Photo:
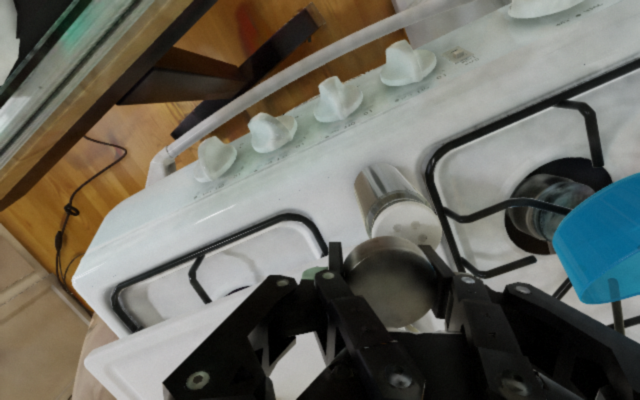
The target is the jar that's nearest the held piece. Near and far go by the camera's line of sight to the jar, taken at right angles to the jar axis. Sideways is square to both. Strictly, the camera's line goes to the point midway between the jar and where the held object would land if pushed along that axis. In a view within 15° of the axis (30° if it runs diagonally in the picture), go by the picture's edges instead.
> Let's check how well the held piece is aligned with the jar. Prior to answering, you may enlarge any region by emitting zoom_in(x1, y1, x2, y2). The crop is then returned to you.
zoom_in(240, 100, 490, 350)
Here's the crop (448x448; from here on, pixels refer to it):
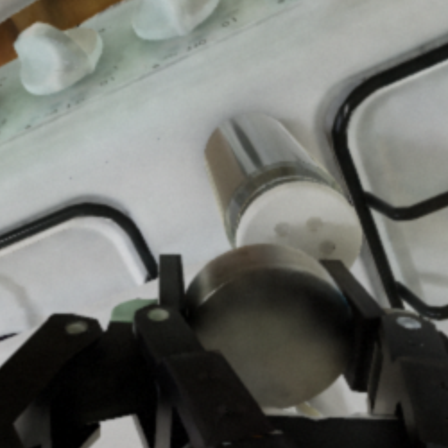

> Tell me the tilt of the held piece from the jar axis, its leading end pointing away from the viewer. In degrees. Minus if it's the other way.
1.3

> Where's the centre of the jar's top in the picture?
[300, 245]

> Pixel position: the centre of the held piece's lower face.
[259, 313]

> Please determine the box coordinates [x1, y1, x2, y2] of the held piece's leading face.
[180, 242, 338, 377]

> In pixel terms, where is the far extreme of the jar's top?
[321, 293]

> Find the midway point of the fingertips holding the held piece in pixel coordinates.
[245, 281]

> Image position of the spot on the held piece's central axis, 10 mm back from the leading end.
[266, 334]

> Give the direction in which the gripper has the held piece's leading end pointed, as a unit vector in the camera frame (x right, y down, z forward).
[0.01, -0.33, 0.95]

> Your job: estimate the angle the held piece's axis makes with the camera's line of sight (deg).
34.9°

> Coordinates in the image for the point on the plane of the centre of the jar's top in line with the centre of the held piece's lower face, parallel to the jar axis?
[243, 267]

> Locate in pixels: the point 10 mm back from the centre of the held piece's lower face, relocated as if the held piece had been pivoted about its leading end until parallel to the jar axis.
[266, 335]
